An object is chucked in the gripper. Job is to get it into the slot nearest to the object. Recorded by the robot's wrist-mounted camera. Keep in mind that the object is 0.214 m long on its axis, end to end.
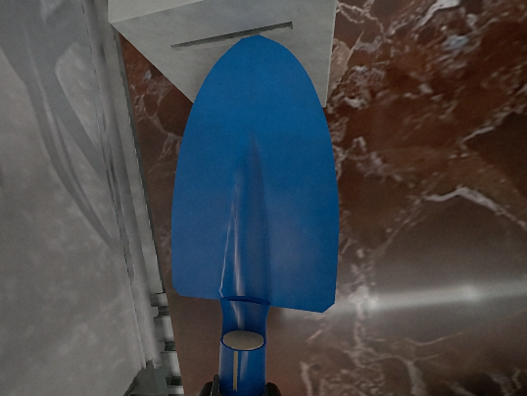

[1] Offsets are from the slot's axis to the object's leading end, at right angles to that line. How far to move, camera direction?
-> 3.9 mm away from the camera.

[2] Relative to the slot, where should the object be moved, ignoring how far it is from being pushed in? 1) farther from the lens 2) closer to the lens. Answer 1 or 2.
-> 1

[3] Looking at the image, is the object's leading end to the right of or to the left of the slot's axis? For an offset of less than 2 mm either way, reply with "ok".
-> right

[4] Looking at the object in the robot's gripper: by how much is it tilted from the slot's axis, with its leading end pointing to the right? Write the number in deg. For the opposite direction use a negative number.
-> -1

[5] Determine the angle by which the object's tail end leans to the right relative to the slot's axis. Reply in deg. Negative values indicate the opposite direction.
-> 1

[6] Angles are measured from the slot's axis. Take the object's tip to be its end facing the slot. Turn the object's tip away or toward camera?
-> toward

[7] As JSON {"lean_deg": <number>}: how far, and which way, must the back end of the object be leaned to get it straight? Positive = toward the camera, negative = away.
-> {"lean_deg": -2}
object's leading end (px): [250, 37]
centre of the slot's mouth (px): [228, 39]
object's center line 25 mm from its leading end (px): [249, 110]
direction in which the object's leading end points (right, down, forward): [0.02, -1.00, -0.05]
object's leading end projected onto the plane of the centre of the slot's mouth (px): [250, 32]
